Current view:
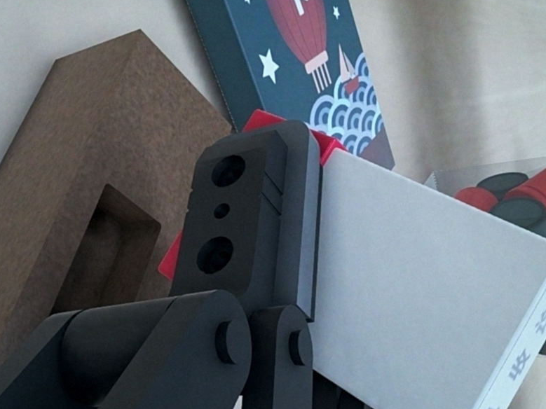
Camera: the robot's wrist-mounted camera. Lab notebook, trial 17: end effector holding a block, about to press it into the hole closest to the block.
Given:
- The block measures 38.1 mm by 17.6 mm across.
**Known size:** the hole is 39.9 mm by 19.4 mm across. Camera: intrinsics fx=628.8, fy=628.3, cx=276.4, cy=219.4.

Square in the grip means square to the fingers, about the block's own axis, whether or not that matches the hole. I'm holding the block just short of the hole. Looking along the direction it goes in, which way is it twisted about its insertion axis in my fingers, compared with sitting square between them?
Counterclockwise
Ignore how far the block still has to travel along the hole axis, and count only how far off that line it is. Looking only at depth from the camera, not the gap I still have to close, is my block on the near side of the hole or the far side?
It's on the far side.
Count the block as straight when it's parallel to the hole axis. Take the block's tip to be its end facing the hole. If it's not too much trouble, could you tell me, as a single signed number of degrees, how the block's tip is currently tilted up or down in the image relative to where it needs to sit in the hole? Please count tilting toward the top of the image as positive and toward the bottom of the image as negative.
+25°
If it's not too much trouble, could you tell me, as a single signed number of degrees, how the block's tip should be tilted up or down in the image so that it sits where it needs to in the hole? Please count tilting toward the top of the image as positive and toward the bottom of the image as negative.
-25°
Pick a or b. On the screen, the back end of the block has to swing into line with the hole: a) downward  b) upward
b
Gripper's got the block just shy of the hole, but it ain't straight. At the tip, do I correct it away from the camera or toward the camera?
Toward
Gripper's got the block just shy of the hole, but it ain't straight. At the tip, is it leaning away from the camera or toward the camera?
Away
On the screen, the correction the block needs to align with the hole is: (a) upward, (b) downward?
(b) downward
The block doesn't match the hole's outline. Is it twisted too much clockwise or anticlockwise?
anticlockwise
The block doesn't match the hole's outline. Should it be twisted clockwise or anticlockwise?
clockwise
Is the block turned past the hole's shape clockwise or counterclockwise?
counterclockwise
